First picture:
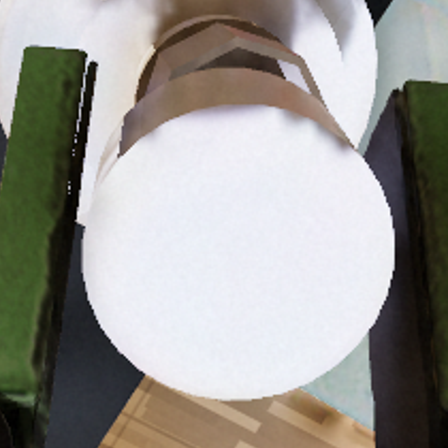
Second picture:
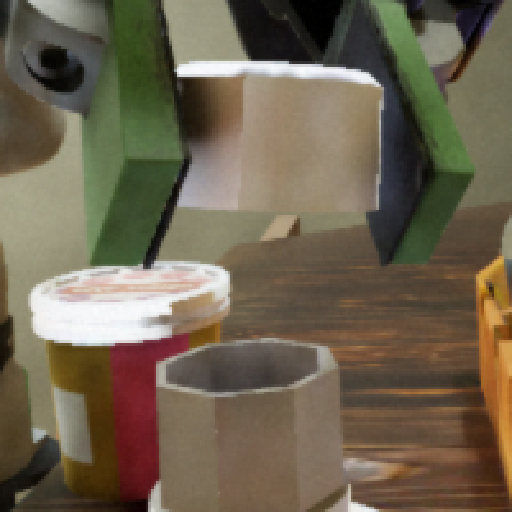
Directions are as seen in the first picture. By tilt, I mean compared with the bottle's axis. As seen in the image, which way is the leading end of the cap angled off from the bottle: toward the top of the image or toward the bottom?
top
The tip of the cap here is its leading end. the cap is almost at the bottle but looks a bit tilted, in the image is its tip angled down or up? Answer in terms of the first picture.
its tip is angled up.
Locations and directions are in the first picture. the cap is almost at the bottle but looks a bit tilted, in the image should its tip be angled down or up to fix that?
its tip should be angled down.
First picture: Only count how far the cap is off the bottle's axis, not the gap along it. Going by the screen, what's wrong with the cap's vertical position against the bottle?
It's low
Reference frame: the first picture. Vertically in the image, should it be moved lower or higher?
Higher
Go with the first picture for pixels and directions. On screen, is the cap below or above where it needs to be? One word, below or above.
below
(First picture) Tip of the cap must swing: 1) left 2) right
1
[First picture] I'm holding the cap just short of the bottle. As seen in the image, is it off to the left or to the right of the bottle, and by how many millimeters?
To the left, 6 mm
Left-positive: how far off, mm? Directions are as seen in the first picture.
6 mm
